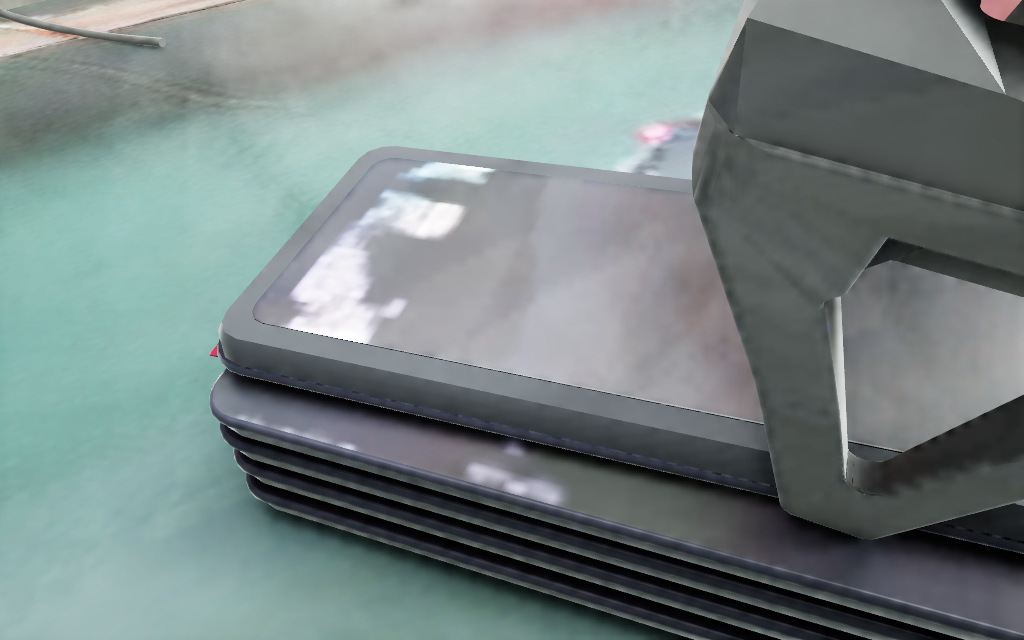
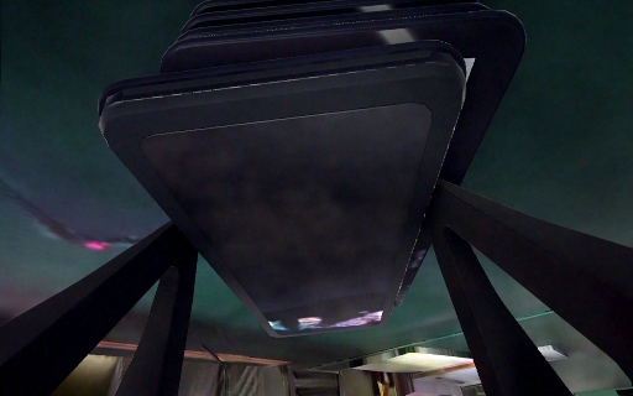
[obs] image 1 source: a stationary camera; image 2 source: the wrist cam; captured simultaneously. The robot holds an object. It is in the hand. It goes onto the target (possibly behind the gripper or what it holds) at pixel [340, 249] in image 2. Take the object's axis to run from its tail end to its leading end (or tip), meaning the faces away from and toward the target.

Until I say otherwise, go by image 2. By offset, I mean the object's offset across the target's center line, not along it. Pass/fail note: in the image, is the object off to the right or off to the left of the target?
Off to the left

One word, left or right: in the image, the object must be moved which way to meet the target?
right

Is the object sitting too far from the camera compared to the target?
Yes

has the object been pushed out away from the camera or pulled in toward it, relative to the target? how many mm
pushed out away from the camera, 3 mm

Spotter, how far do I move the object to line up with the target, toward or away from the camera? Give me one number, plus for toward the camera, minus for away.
+3 mm

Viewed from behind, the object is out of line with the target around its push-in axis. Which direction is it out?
Counterclockwise

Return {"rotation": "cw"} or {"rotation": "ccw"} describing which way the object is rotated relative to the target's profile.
{"rotation": "ccw"}
